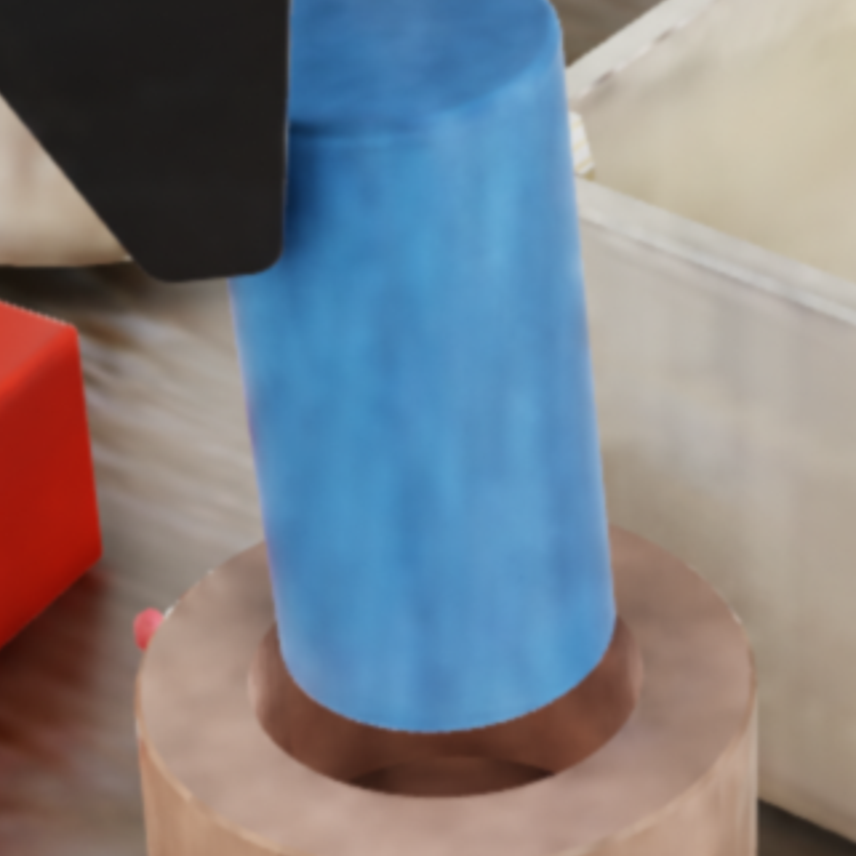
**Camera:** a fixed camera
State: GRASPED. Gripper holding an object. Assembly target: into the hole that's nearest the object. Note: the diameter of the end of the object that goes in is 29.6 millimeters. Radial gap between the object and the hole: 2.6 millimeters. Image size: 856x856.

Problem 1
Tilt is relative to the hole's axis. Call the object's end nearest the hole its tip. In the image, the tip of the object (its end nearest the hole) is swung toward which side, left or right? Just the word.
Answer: right
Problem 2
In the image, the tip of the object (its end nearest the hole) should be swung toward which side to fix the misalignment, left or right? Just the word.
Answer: left
